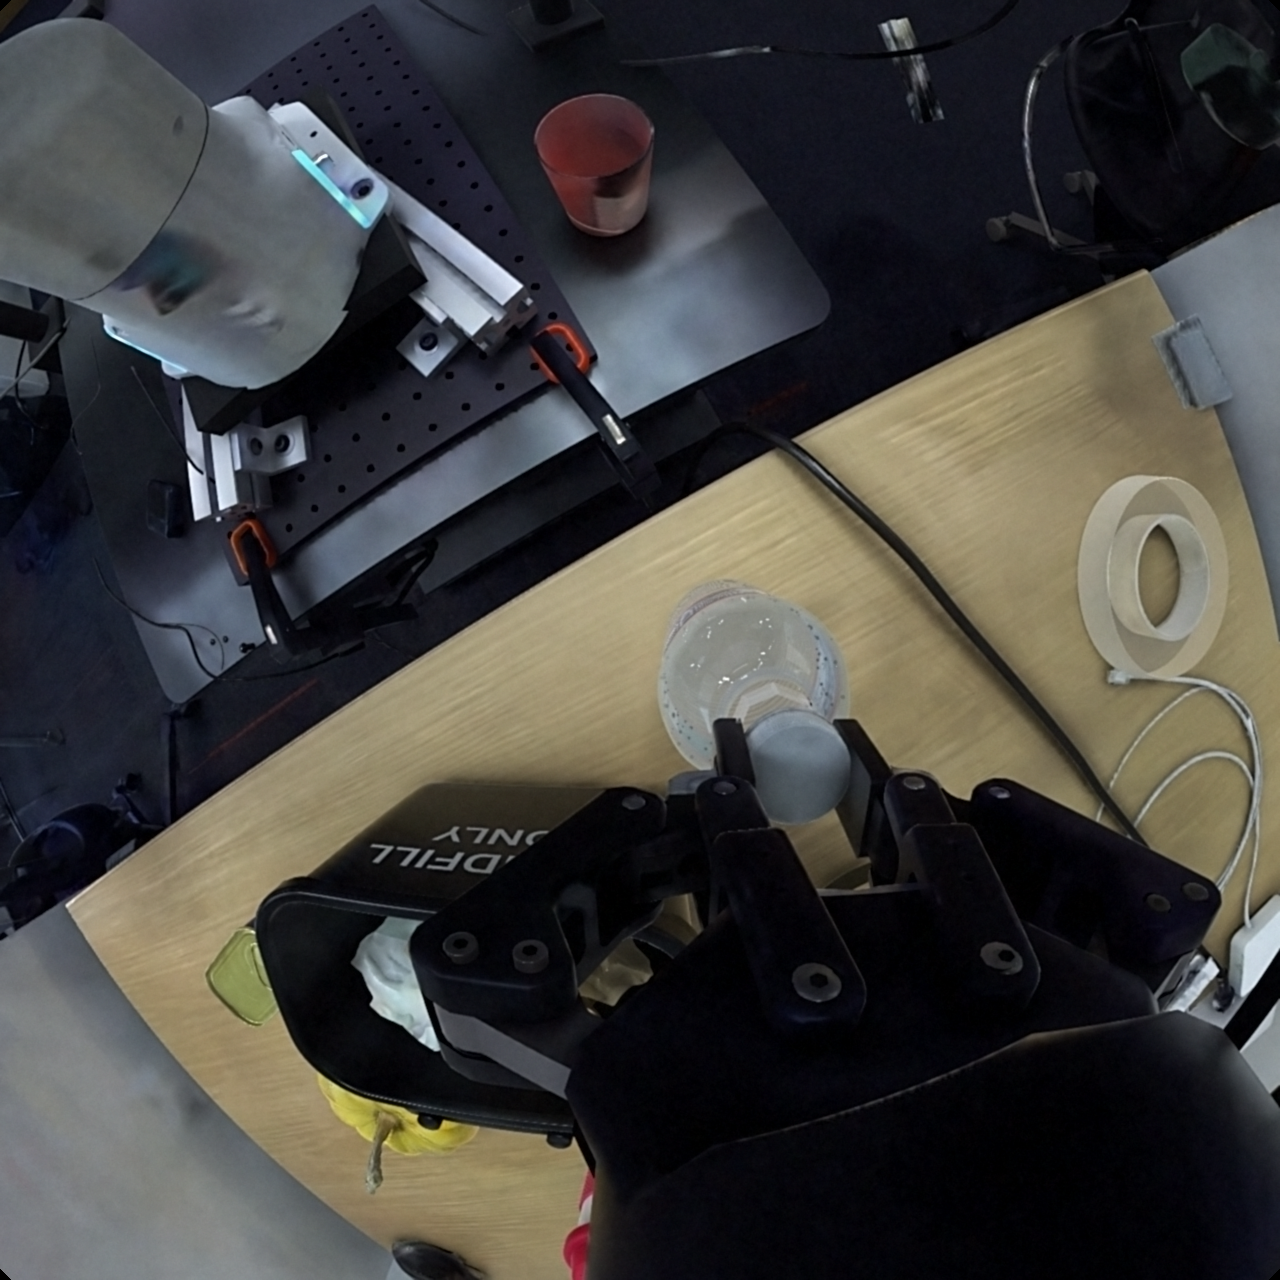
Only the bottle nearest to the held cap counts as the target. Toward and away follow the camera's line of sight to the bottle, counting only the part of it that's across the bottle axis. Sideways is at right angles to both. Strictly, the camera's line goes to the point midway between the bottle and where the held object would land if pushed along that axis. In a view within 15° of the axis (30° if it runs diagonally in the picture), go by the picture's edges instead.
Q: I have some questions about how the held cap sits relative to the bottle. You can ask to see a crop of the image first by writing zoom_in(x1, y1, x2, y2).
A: zoom_in(650, 640, 910, 900)
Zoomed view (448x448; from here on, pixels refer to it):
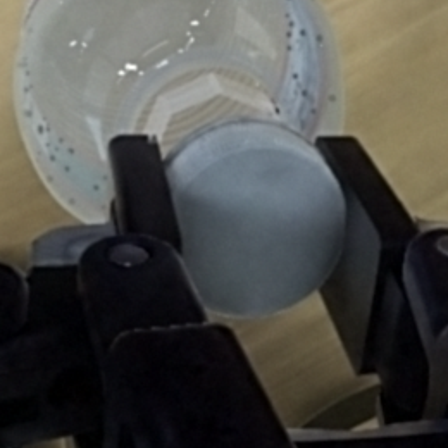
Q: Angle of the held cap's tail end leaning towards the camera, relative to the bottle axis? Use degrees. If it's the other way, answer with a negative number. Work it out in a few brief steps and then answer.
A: If it were straight, the held cap would be seen about 22° from end-on
It's seen about 22° from end-on
Its tail end leans 22 - 22 = 0°
Final answer: 0
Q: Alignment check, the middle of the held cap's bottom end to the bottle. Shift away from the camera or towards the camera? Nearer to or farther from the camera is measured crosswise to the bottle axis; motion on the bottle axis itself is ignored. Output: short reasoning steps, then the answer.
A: Leading end at [241, 206], bottle at [218, 160]
Gap along the axis ≈ 2.0 mm
Pushed straight on, it lands at [238, 201]
Its miss has a component of 46.3 px away from the camera
Scale that way ≈ 6.12 px/mm
Offset = 46.3 / 6.12 = 7.6 mm
Final answer: towards
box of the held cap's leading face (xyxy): [147, 114, 332, 292]
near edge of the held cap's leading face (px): [198, 127]
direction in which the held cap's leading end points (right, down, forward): [0.05, -0.13, 0.99]
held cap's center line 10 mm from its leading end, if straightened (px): [253, 228]
